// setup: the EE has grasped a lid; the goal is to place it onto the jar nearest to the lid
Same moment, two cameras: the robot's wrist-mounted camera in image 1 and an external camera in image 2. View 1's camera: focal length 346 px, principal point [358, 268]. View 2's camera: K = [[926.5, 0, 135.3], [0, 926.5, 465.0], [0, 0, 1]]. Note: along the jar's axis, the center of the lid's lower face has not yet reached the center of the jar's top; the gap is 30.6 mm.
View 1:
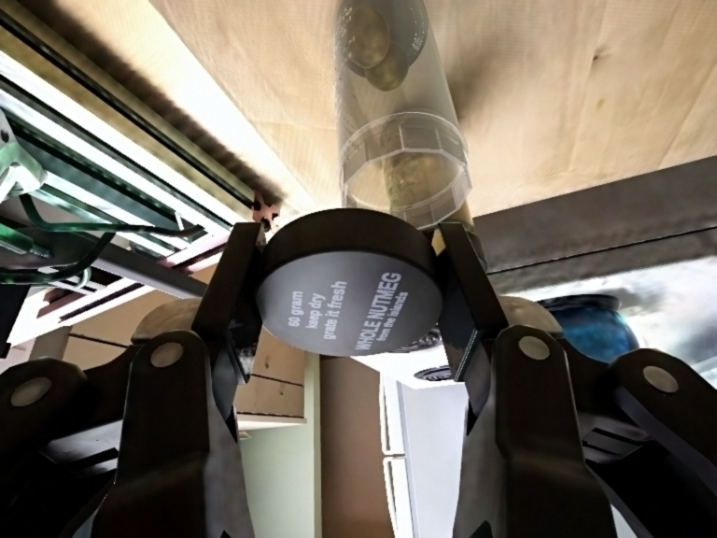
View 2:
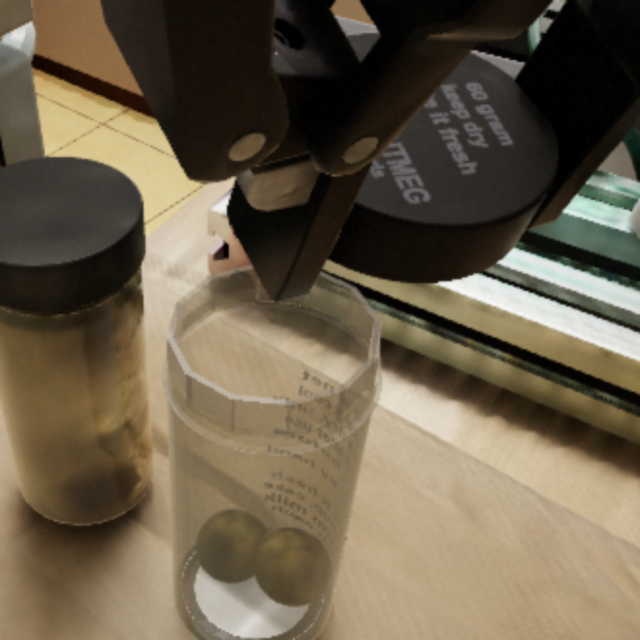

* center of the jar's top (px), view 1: [406, 197]
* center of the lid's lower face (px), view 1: [350, 275]
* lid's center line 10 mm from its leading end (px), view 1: [350, 304]
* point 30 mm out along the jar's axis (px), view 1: [418, 275]
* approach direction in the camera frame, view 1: [-0.06, -0.89, 0.46]
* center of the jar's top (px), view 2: [273, 329]
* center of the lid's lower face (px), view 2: [390, 180]
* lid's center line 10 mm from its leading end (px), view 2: [408, 136]
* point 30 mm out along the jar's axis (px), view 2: [281, 204]
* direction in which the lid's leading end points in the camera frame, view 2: [-0.08, 0.50, 0.86]
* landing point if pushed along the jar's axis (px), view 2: [369, 309]
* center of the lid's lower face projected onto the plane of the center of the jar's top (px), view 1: [345, 192]
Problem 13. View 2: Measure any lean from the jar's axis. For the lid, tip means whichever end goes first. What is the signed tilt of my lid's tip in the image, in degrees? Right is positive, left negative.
-10°
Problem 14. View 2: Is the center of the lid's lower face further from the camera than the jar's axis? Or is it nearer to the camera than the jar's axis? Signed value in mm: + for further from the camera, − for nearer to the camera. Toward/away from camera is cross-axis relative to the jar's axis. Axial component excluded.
8.9
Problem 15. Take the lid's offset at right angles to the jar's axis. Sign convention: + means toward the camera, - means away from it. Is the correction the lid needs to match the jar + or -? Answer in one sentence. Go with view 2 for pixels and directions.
The correction is +.
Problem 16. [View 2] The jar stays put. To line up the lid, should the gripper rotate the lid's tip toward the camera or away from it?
Rotate the tip 9° toward the camera.
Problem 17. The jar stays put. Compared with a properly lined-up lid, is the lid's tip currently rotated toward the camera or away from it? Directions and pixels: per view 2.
The tip is rotated 9° away from the camera.
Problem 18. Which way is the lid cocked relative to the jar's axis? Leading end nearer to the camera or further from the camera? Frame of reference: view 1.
further
